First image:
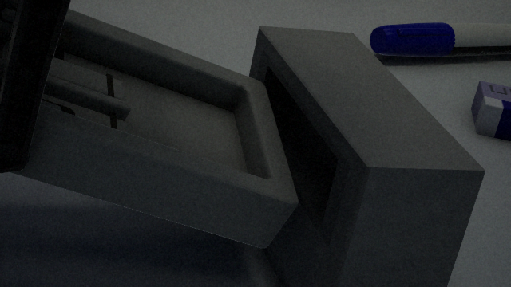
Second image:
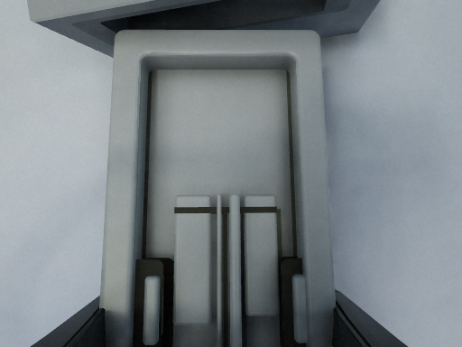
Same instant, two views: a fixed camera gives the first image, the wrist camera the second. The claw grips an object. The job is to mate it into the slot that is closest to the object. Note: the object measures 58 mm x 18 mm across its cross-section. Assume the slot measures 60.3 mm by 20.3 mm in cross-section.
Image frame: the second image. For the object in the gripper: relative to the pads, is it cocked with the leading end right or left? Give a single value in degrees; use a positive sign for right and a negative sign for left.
0
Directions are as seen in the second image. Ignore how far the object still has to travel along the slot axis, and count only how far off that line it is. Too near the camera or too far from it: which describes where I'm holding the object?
Too far from it.
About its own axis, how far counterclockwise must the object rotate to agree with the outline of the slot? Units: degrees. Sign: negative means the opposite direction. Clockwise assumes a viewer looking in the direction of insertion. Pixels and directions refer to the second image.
11
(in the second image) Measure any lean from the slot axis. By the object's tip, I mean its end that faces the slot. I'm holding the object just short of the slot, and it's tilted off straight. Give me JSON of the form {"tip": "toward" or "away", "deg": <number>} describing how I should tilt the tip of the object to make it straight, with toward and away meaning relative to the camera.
{"tip": "toward", "deg": 15}
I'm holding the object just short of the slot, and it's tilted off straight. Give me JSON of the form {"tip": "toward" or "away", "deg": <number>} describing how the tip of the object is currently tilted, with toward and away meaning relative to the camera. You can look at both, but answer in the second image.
{"tip": "away", "deg": 15}
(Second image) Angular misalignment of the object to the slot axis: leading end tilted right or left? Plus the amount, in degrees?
5 degrees right
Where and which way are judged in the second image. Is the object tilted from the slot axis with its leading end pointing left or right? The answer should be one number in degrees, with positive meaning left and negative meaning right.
-5
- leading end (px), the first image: [267, 161]
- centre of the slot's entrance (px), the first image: [292, 140]
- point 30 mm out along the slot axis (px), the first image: [192, 136]
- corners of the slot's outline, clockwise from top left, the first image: [267, 64], [338, 160], [321, 226], [255, 123]
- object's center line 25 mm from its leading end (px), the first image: [190, 135]
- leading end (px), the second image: [218, 45]
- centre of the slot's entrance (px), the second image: [216, 16]
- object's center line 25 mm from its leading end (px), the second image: [218, 123]
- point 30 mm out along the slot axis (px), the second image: [227, 124]
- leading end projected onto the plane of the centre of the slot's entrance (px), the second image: [216, 26]
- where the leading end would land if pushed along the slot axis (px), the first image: [284, 162]
